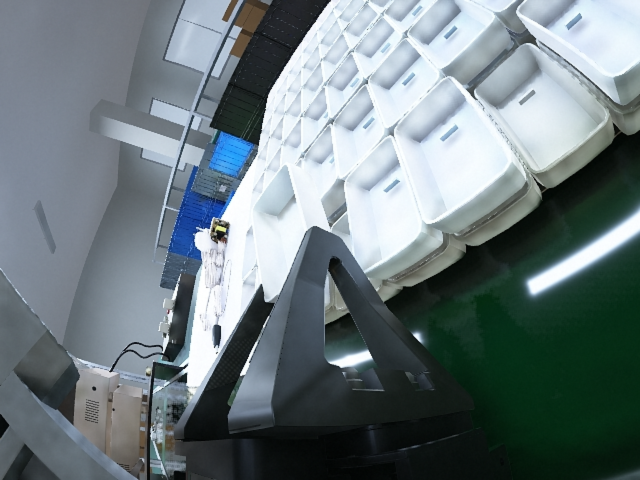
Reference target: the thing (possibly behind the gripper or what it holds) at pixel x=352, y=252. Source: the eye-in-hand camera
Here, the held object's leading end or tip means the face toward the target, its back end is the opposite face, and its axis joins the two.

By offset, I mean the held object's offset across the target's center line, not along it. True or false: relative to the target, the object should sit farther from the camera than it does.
True

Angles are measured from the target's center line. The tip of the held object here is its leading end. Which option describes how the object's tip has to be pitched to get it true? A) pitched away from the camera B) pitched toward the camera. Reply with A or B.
B

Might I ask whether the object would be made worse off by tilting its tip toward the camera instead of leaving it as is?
No

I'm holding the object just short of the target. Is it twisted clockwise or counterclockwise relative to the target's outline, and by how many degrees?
Counterclockwise, 8 degrees.

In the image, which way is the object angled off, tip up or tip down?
Tip up

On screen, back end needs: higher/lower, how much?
Higher, 3°

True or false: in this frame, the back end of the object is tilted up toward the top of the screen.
False
